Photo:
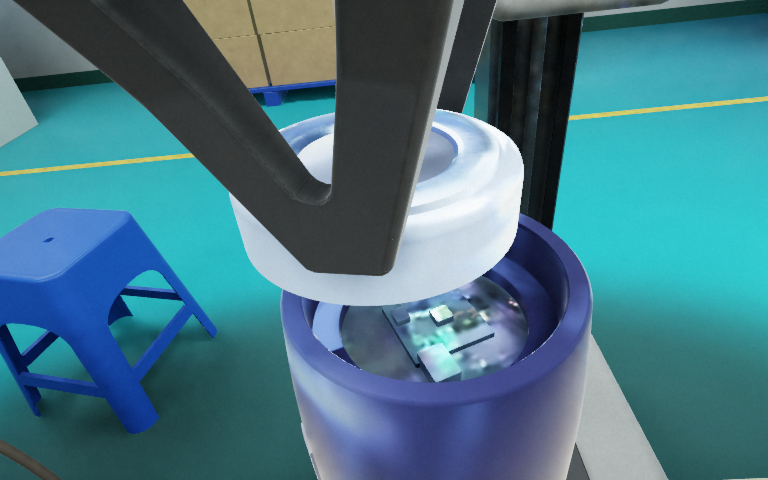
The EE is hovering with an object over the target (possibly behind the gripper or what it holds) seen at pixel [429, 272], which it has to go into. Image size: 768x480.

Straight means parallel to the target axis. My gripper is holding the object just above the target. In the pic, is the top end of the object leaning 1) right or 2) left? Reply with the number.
1
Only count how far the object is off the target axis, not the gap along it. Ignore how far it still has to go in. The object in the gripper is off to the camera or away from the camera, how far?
Away from the camera, 3 mm.
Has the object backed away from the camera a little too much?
Yes
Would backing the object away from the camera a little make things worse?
Yes
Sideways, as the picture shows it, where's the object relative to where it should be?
Too far left
